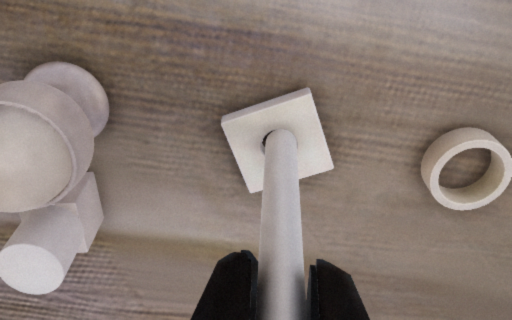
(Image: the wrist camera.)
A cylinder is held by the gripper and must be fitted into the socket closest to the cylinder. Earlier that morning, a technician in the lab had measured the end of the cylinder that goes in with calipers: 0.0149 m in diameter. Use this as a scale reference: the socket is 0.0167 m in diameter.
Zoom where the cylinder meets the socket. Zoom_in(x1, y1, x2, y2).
zoom_in(190, 70, 330, 210)
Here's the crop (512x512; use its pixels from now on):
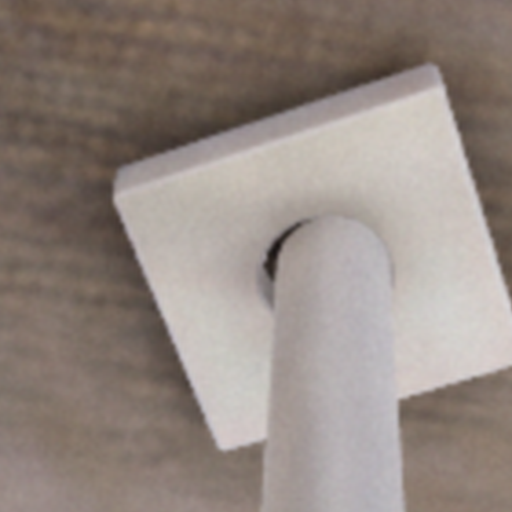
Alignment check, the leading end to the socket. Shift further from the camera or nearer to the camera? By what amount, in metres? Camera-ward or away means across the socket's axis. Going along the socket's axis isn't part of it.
Further, 0.0032 m
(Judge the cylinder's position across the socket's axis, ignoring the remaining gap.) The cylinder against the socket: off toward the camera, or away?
toward the camera
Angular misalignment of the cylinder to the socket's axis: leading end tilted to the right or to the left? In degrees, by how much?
Right, 2 degrees
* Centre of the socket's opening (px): (325, 277)
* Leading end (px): (332, 266)
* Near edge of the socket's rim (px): (318, 219)
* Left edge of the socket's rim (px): (261, 285)
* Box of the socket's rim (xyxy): [261, 219, 389, 333]
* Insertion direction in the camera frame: [-0.01, -0.48, 0.88]
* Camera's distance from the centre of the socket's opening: 23.1 cm
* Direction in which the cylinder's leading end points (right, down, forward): [0.03, -0.49, 0.87]
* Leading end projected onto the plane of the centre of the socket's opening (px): (331, 255)
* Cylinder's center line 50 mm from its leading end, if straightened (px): (358, 476)
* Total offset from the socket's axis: 0.0034 m
